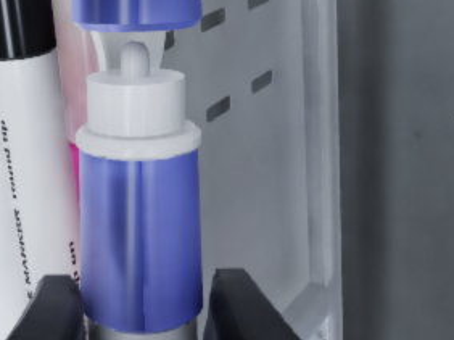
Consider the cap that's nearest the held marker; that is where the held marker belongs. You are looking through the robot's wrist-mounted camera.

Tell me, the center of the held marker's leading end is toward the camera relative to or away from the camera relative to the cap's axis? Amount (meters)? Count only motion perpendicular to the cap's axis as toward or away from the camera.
Unclear from this view: somewhere between 0.0050 m toward and 0.0060 m away. I'd look again from closer, or from another side.
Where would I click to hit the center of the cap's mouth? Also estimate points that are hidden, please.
(137, 26)
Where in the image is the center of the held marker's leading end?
(134, 40)
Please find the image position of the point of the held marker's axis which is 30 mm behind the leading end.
(139, 250)
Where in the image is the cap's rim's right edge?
(192, 25)
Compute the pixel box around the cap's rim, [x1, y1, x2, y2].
[82, 21, 191, 31]
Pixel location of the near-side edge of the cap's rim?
(137, 31)
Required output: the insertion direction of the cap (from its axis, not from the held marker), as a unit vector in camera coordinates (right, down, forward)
[-0.03, -0.99, -0.14]
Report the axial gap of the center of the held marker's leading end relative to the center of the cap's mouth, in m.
0.0020 m
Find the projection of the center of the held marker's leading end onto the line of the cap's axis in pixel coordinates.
(137, 41)
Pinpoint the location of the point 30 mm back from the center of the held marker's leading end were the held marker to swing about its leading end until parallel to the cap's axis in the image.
(139, 253)
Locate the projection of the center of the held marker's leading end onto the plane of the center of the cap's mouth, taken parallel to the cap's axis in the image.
(134, 26)
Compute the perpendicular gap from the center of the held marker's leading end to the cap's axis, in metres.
0.0009 m
